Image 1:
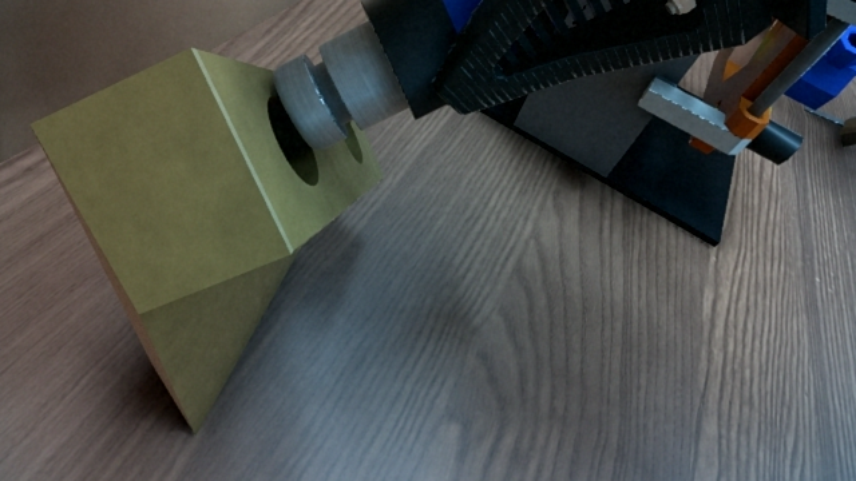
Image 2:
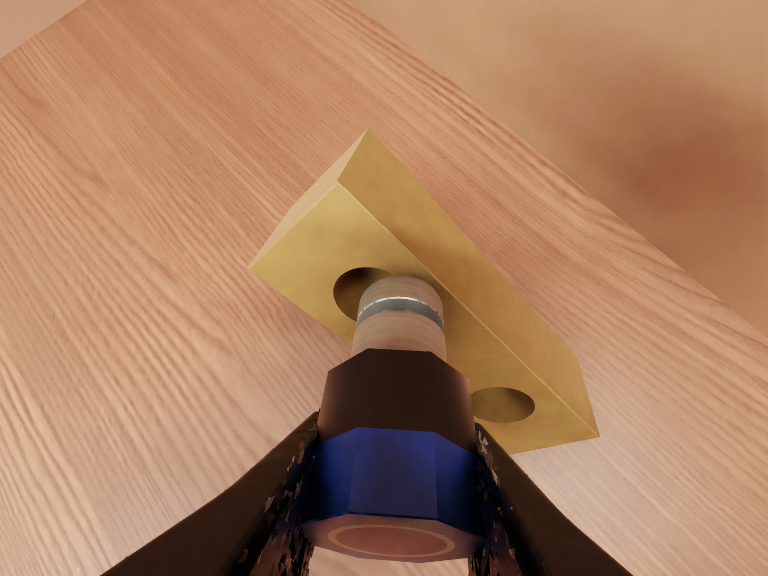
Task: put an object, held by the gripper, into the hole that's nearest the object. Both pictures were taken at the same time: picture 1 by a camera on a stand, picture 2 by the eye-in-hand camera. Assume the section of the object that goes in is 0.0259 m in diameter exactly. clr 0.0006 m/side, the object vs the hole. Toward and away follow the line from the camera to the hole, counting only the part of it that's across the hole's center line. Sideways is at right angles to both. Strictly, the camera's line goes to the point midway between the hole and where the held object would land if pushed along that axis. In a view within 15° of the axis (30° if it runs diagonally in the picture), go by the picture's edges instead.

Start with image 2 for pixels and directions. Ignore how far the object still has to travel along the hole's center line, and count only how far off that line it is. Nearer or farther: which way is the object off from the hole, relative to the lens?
Nearer

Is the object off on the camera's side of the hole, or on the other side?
the camera's side

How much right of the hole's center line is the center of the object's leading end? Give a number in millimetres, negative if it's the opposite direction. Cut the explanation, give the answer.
+9.0

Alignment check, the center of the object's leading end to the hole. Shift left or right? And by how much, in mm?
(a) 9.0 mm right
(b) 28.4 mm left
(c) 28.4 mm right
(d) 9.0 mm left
d

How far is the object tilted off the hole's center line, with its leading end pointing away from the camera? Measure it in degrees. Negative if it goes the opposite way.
-0.1

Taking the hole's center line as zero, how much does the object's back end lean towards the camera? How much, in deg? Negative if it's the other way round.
-0.1
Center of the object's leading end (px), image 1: [296, 112]
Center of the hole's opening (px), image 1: [294, 141]
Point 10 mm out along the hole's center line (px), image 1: [326, 128]
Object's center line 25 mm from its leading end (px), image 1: [372, 73]
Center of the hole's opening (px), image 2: [373, 299]
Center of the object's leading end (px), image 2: [400, 304]
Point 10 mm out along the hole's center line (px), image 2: [367, 321]
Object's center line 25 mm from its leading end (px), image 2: [397, 371]
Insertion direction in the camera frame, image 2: [0.17, -0.66, 0.73]
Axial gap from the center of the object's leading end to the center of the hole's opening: 2.4 mm
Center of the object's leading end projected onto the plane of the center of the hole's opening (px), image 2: [401, 299]
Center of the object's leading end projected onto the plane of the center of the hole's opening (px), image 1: [289, 115]

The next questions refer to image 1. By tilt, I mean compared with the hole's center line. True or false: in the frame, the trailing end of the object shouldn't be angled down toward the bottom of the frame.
False
